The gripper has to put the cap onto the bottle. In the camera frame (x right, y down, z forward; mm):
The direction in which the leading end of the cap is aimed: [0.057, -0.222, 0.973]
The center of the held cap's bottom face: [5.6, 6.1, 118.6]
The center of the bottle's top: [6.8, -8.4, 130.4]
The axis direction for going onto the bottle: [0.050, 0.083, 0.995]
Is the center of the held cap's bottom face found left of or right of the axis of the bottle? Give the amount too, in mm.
Left, 1 mm
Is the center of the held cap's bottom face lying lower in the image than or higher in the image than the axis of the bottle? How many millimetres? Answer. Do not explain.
Lower, 15 mm
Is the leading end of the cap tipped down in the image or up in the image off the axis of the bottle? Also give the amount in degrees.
Up, 18°
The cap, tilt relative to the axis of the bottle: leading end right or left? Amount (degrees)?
Right, 1°
